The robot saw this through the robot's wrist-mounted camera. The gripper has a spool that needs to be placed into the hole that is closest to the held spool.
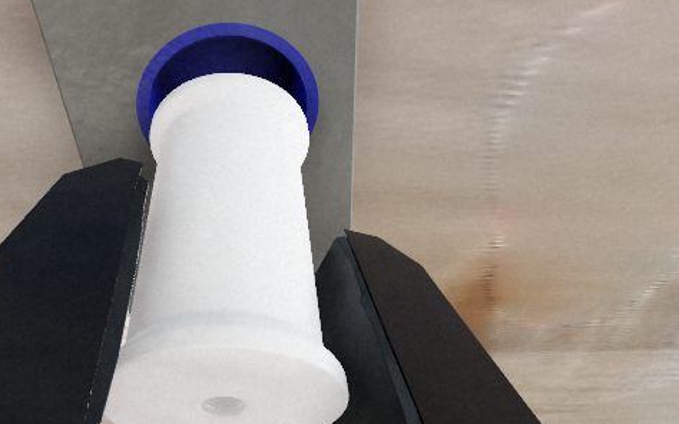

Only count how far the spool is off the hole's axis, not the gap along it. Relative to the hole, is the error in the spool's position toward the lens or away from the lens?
Away from the lens
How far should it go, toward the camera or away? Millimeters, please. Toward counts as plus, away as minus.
+4.0 mm
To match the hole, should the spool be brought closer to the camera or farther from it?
Closer
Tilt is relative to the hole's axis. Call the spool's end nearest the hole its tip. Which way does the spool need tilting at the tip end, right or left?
Left
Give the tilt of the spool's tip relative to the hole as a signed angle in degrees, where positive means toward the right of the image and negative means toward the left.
+3°
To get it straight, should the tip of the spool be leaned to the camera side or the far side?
Lean it 9° to the far side.
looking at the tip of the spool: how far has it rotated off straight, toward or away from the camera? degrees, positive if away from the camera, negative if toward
-9°
